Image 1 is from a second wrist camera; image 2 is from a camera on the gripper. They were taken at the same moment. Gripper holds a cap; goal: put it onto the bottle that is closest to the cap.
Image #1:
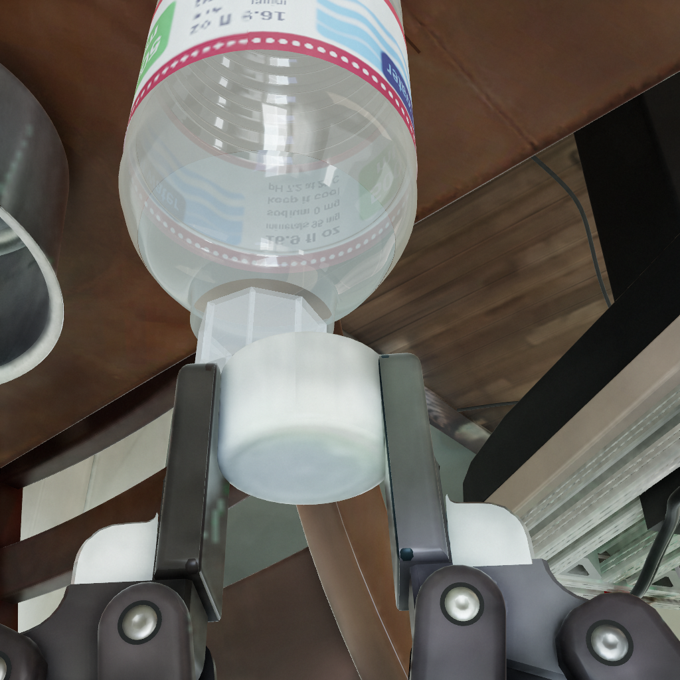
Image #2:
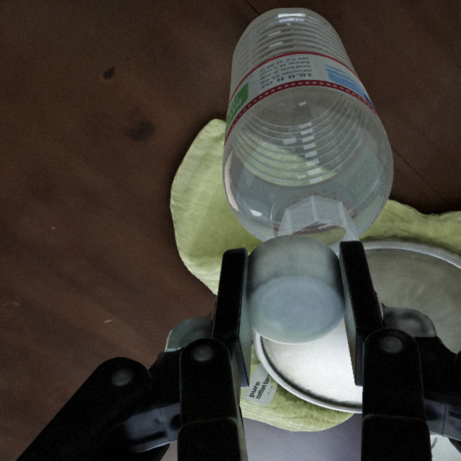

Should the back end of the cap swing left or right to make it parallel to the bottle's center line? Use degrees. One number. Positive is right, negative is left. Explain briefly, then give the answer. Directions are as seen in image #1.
Leading end at (305, 383)
10 mm back along its center line: (306, 432)
If it were straight, that would be at (304, 432)
The difference has a component of 1.6 px right
At about 5.95 px/mm, that's 1.6 / 5.95 = 0.3 mm
Its back end leans asin(0.3 / 10) = 2° that way, so its leading end points left
Answer: -2
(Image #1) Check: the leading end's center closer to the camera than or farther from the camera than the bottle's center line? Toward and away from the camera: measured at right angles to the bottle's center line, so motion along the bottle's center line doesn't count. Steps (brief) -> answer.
Image #1: leading end at (305, 383), bottle at (258, 384)
Image #2: leading end at (292, 273), bottle at (320, 250)
Let g be the gap along the axis, d the offset away from image #1's camera, and s the offset to the right in image #1
s ≈ 8.5 mm
In image #1 it looks -0.7 mm out along the axis: 0.84 g + 0.55 d - 0.02 s = -0.7
In image #2 it looks 5.3 mm out along the axis: 0.61 g - 0.78 d - 0.17 s = 5.3
Solving: g = 3.3 mm, d = -6.0 mm
Answer: closer
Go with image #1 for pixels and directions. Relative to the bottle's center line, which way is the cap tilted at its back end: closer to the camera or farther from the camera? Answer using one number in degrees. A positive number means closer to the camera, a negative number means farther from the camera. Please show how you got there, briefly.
If it were straight, the cap would be seen about 57° from end-on
It's seen about 56° from end-on
Its back end leans 57 - 56 = 1° closer to the camera, so its leading end points farther from the camera
Answer: 1
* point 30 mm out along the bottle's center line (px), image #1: (248, 539)
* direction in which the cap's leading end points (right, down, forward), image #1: [-0.03, -0.79, 0.61]
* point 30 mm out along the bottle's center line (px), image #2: (332, 319)
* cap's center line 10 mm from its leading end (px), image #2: (293, 295)
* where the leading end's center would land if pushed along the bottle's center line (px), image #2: (291, 266)
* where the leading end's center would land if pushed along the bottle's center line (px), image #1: (306, 367)
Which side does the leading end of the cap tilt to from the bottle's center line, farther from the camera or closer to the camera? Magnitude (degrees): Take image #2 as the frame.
1° closer
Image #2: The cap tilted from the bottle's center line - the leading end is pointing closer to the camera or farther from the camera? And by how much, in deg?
1° closer
